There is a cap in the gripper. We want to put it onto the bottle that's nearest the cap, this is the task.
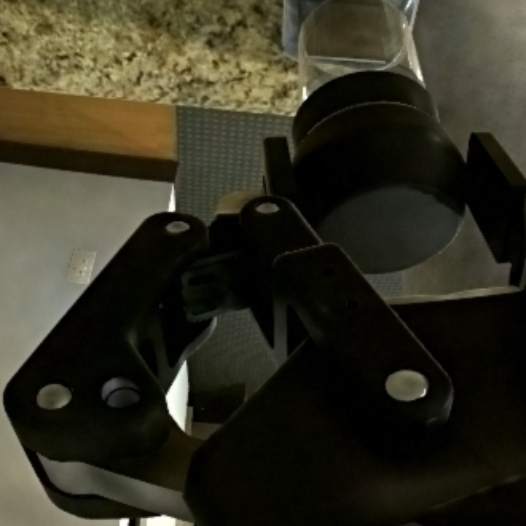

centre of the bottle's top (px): (363, 110)
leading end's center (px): (365, 129)
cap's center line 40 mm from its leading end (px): (385, 227)
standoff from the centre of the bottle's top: 11 mm
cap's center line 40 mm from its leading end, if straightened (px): (376, 230)
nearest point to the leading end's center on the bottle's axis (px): (366, 133)
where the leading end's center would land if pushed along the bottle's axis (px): (362, 105)

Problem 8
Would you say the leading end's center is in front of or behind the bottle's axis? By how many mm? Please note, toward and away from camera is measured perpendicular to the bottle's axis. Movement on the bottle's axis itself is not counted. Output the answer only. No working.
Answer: in front, 2 mm

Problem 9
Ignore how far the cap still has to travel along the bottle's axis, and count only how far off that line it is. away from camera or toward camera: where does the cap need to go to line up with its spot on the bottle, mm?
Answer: away from camera, 2 mm

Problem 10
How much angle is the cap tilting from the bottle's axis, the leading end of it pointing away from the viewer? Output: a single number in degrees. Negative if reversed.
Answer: 1.3

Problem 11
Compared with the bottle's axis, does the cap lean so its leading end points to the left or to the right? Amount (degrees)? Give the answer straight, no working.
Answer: left, 3.6°

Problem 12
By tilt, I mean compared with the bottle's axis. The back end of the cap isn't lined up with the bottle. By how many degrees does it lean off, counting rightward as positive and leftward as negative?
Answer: +3.6°
